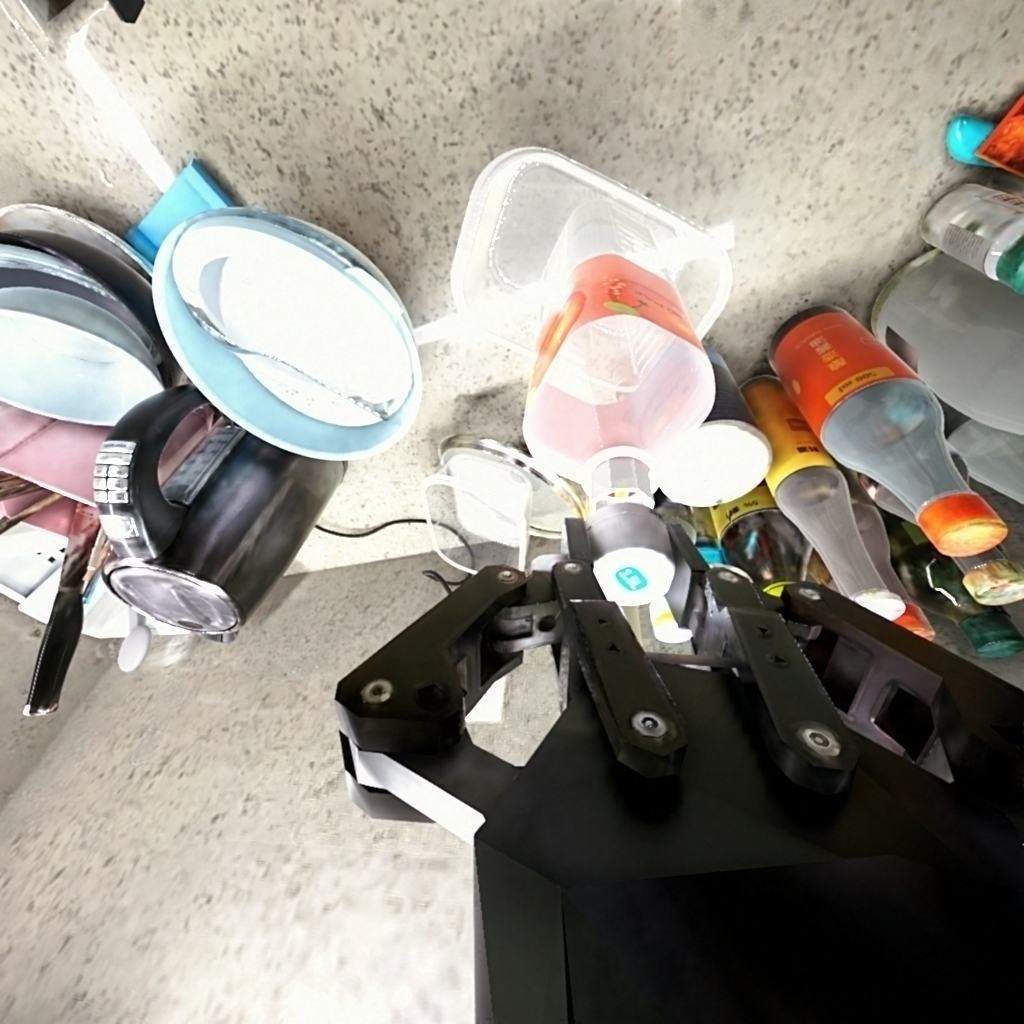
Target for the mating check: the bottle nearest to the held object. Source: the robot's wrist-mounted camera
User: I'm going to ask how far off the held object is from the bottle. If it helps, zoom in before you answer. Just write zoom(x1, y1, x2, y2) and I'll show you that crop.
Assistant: zoom(540, 440, 690, 590)
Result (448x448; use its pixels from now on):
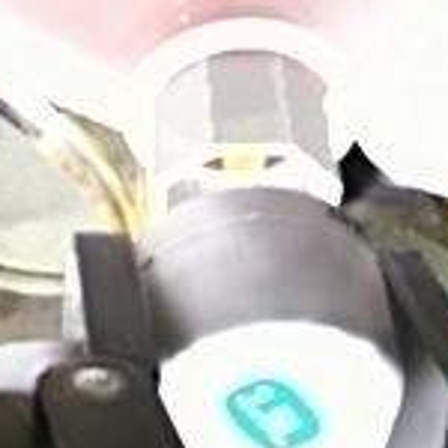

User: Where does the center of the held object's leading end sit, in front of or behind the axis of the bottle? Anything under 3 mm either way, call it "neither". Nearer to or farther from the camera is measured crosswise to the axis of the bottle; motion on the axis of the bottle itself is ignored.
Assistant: neither

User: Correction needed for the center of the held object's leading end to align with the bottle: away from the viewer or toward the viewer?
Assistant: away

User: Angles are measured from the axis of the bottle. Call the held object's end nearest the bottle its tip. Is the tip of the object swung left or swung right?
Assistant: It's swung left.

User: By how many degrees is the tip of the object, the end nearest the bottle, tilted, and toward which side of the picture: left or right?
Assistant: 3° to the left

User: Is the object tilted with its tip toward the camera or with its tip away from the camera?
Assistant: It's tilted 5° with its tip away from the camera.

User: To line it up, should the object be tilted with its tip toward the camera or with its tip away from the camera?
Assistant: Tilt it 5° with its tip toward the camera.
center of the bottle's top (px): (242, 211)
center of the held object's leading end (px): (248, 280)
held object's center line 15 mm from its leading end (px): (264, 369)
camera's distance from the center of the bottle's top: 18.1 cm
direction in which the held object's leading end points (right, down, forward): [0.07, -0.65, 0.76]
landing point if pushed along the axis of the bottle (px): (240, 201)
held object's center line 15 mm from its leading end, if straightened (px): (258, 376)
